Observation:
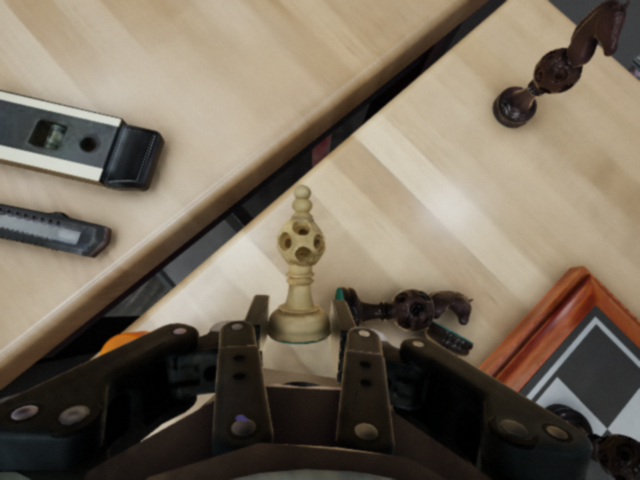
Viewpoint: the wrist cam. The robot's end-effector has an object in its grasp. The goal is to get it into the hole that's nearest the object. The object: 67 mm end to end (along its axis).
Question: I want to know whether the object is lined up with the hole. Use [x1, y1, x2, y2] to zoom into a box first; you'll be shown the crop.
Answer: [120, 150, 450, 480]
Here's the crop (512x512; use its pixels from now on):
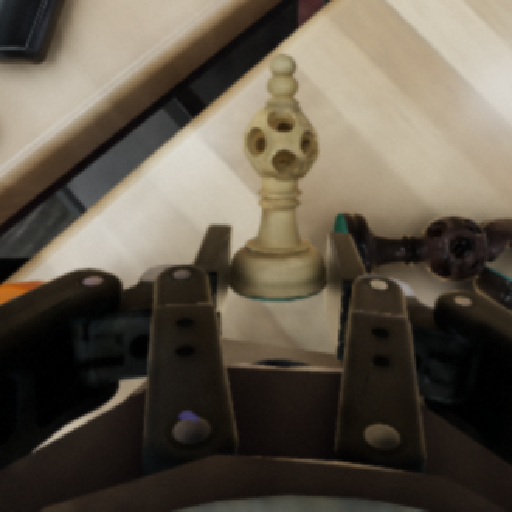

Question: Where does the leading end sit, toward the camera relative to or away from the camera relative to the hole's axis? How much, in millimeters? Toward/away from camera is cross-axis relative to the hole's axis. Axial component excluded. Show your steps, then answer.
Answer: Leading end at [277, 285], hole at [277, 384]
Gap along the axis ≈ 28.5 mm
Pushed straight in, it lands at [276, 377]
Its miss has a component of 6.7 px away from the camera
Scale that way ≈ 1.71 px/mm
Offset = 6.7 / 1.71 = 3.9 mm
Answer: Away, 3.9 mm

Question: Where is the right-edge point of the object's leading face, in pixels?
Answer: [327, 284]

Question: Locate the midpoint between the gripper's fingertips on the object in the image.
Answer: [278, 259]

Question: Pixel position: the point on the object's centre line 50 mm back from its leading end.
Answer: [279, 115]

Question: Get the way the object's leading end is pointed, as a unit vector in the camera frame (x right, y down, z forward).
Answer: [-0.02, 1.00, 0.09]

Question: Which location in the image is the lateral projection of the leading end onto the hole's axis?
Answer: [279, 289]

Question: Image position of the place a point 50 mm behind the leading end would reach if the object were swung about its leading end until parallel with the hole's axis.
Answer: [280, 115]
